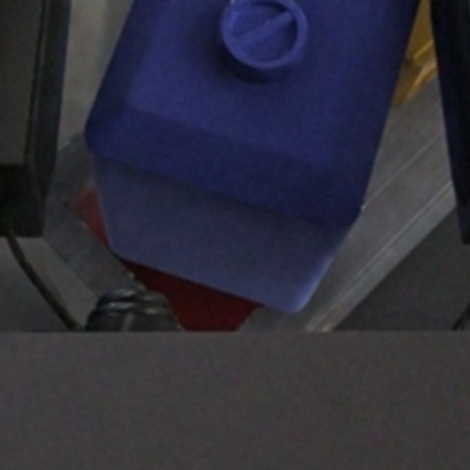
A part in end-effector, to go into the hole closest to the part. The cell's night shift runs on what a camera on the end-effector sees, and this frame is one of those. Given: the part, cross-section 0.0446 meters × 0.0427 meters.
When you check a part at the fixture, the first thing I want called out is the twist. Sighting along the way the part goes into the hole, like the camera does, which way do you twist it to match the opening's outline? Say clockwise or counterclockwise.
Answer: clockwise

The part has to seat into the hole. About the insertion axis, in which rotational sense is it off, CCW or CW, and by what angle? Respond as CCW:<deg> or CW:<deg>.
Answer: CCW:28.3

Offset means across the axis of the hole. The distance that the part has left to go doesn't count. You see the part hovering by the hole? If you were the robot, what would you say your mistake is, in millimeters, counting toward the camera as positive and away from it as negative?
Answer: -2 mm

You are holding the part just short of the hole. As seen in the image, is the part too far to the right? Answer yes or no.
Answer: Yes

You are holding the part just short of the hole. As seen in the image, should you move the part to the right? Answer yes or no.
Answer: No
